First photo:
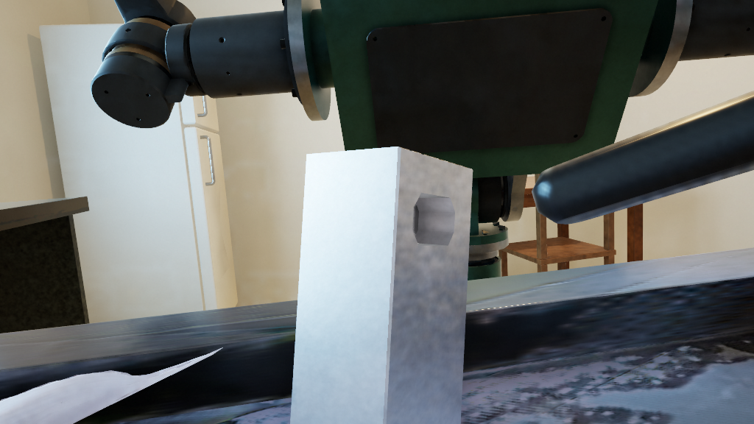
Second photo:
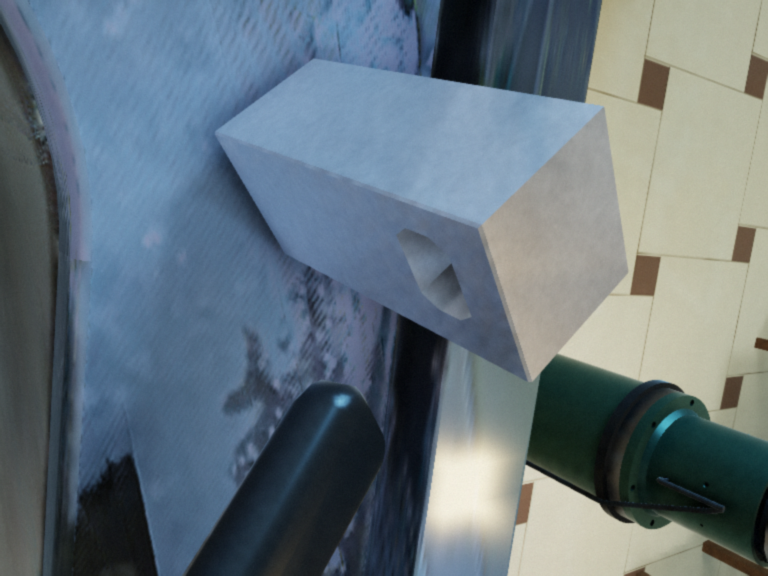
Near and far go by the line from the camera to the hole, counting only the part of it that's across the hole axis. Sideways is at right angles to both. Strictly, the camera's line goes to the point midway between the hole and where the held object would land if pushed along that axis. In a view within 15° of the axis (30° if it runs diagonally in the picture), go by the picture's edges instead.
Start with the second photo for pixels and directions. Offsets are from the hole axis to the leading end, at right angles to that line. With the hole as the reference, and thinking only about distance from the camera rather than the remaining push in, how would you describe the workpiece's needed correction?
Further from the camera

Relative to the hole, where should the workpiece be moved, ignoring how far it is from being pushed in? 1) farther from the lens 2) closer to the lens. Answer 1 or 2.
1

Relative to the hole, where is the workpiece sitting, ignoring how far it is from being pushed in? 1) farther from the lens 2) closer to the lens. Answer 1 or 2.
2

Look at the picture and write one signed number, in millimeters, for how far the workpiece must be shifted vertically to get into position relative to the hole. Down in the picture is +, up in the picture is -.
-5.5 mm

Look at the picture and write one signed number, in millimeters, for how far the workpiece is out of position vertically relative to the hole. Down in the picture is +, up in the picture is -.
+5.5 mm

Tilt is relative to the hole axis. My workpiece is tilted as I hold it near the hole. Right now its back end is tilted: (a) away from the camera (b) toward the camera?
b

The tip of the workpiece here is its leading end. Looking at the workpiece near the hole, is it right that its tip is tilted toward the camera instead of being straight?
No

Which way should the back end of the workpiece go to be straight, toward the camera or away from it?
Away from the camera, by 15°.

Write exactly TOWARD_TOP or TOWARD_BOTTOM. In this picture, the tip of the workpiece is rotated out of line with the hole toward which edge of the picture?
TOWARD_TOP
